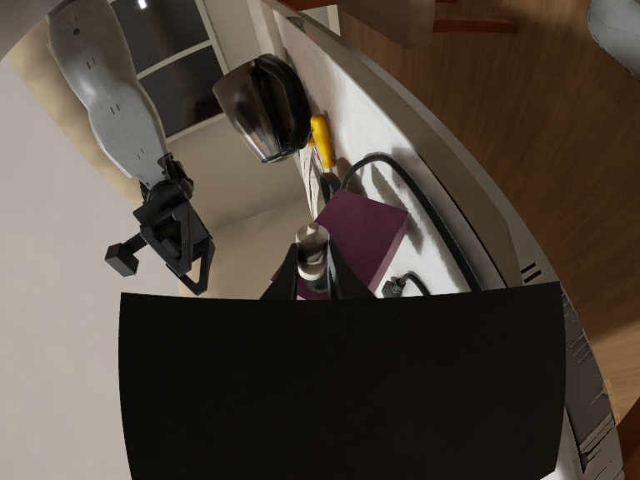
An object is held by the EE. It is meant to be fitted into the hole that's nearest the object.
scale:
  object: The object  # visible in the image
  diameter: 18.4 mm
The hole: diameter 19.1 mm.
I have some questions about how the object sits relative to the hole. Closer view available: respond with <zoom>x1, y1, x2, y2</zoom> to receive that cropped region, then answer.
<zoom>280, 210, 390, 320</zoom>
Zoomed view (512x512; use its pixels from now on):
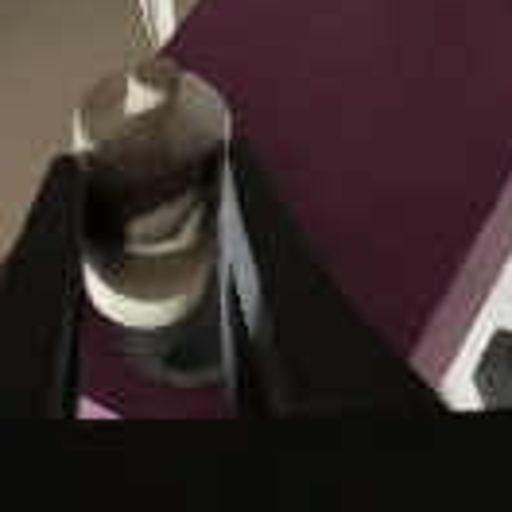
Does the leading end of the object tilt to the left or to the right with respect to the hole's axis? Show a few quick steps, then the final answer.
Leading end at [144, 284]
30 mm back along its center line: [152, 127]
If it were straight, that would be at [93, 159]
The difference has a component of 66.7 px to the right
At about 8.49 px/mm, that's 66.7 / 8.49 = 7.9 mm
Its tail end leans asin(7.9 / 30) = 15° that way, so its leading end points to the left
Final answer: left
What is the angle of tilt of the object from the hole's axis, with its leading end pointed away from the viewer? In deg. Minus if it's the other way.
-4
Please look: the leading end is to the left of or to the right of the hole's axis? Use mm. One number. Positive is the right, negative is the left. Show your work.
Leading end at [144, 284], hole at [193, 309]
Gap along the axis ≈ 8.9 mm
Pushed straight in, it lands at [157, 315]
Its miss has a component of 36.1 px to the left
Scale that way ≈ 7.07 px/mm
Offset = 36.1 / 7.07 = 5.1 mm
Final answer: -5.1
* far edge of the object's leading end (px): [127, 241]
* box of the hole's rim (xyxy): [126, 251, 261, 371]
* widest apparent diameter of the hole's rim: 137 px
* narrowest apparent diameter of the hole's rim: 118 px
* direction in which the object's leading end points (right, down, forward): [-0.06, 0.70, 0.71]
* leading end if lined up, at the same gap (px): [182, 279]
